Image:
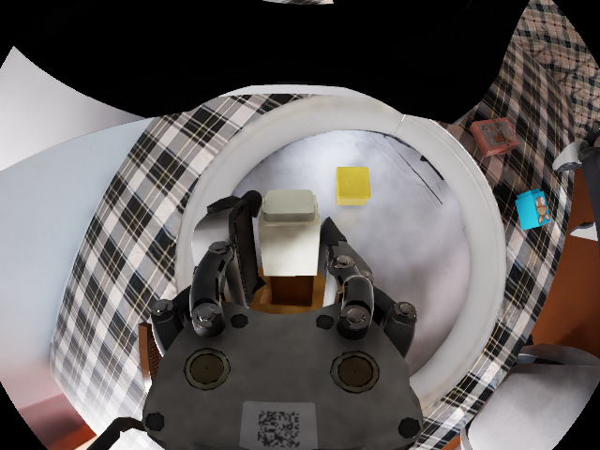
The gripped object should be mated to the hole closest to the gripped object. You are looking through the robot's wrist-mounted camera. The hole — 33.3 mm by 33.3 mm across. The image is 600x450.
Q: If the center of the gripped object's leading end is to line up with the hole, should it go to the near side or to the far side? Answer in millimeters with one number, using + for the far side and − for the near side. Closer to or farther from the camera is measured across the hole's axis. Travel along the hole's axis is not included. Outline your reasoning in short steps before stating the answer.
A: Leading end at (290, 257), hole at (288, 288)
Gap along the axis ≈ 25.5 mm
Pushed straight in, it lands at (291, 289)
Its miss has a component of 0.5 px to the near side
Scale that way ≈ 0.92 px/mm
Offset = 0.5 / 0.92 = 0.5 mm
Answer: 0.5
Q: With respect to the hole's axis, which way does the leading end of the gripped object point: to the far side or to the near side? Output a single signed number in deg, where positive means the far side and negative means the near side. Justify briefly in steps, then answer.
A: If it were straight, the gripped object would be seen about 58° from end-on
It's seen about 46° from end-on
Its back end leans 58 - 46 = 12° to the near side, so its leading end points to the far side
Answer: 12
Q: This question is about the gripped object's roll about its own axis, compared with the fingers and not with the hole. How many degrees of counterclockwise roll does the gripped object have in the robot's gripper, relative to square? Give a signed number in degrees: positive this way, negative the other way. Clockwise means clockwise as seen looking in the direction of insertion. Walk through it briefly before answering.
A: Across its leading end, its midline runs from (266, 258) to (314, 257)
Square in the fingers, that would run from (266, 257) to (315, 257)
So it's rolled about 0°
Answer: 0
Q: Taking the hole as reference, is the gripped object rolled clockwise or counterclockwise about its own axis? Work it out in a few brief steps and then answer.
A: Across its leading end, its midline runs from (266, 258) to (314, 257)
Matched to the hole, that would run from (266, 255) to (315, 259)
So it's rolled about 7° counterclockwise
Answer: counterclockwise
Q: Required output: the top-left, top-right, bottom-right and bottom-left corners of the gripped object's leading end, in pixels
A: (267, 242), (313, 241), (317, 275), (264, 276)
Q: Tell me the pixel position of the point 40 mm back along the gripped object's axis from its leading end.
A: (289, 202)
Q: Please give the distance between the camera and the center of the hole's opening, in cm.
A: 16.2 cm
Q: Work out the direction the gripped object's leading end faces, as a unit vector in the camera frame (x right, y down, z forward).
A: [-0.01, 0.81, 0.58]
